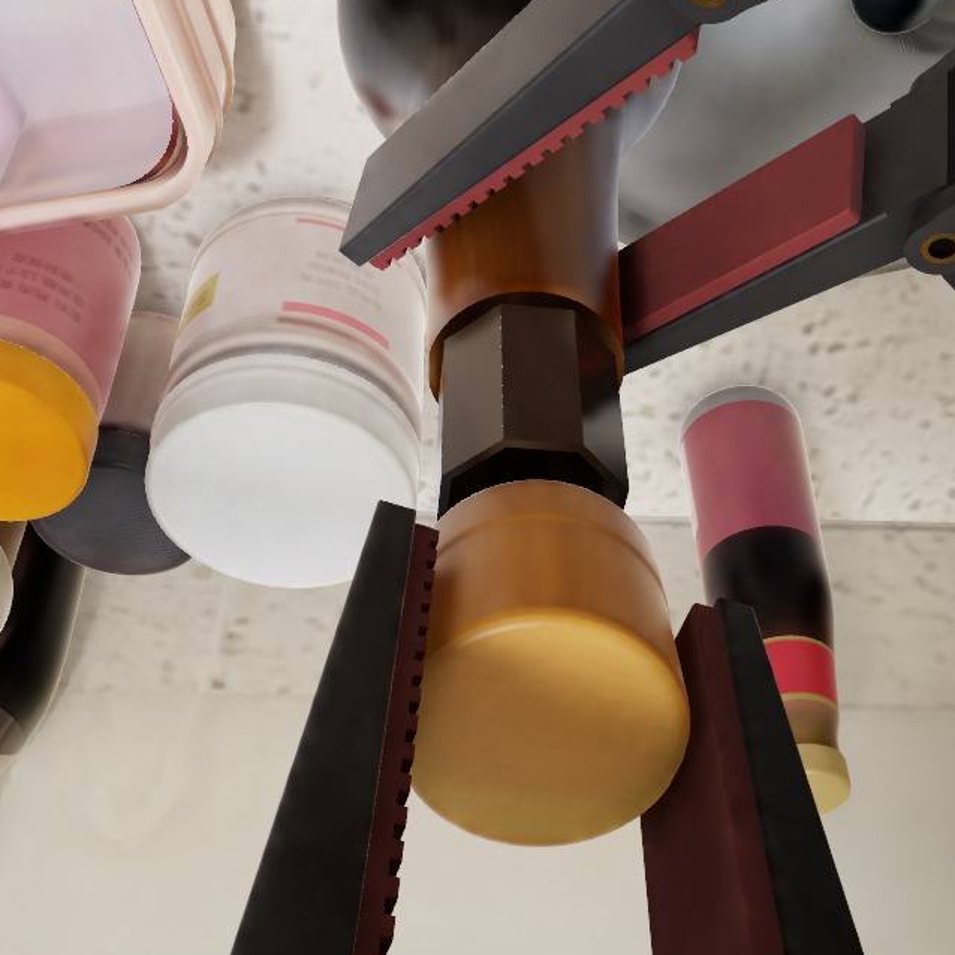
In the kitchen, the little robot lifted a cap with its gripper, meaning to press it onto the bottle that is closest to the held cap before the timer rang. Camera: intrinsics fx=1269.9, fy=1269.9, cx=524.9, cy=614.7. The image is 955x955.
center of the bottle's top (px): (530, 510)
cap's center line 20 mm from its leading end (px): (538, 677)
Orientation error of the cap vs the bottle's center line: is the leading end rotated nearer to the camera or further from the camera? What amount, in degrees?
further, 19°
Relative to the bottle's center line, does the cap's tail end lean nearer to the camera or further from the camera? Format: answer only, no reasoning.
nearer
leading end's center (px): (534, 589)
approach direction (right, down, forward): [-0.02, -0.78, 0.62]
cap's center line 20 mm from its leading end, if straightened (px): (538, 714)
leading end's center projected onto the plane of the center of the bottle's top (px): (532, 500)
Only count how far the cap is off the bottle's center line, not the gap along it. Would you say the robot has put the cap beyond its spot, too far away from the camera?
No
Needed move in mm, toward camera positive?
-2.0 mm
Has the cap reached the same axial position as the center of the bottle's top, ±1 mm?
no
